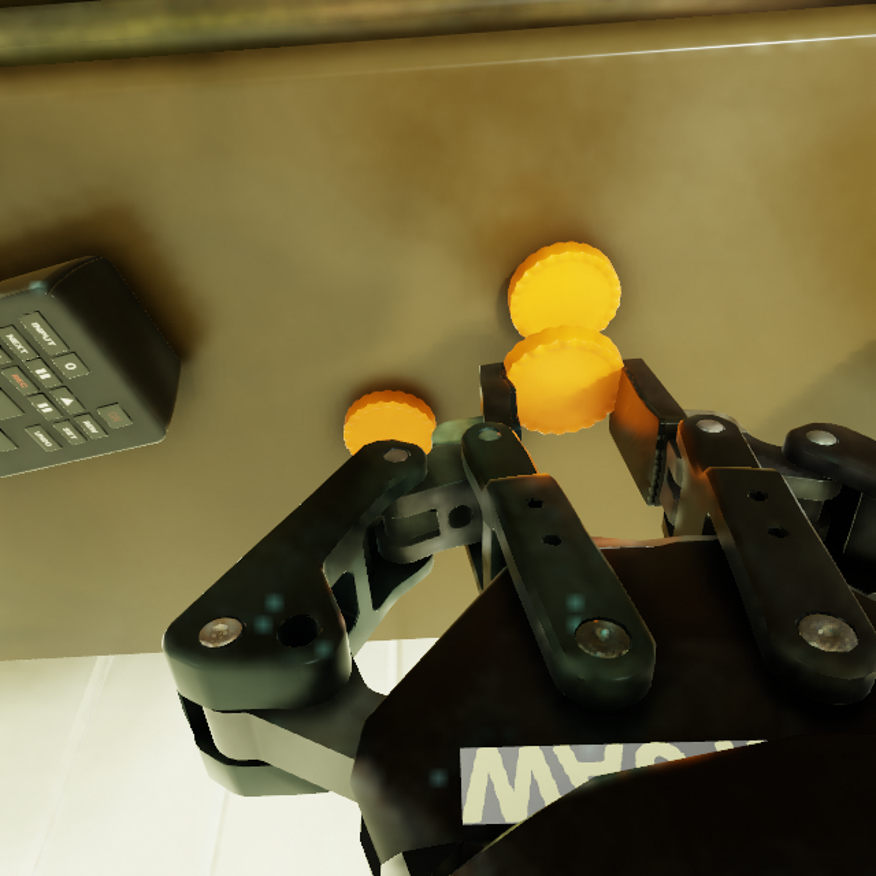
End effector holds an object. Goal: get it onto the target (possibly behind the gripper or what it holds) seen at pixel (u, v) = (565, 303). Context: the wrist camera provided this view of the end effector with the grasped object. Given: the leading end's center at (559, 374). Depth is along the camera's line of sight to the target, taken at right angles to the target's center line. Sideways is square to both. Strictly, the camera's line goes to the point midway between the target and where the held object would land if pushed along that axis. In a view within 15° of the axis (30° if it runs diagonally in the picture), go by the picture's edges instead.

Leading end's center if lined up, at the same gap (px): (583, 360)
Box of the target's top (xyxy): [511, 252, 621, 348]
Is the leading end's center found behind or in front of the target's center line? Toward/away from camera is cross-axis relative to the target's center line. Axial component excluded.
Behind
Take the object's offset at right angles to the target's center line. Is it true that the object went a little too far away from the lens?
Yes
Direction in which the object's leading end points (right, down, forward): [0.00, -0.71, 0.70]
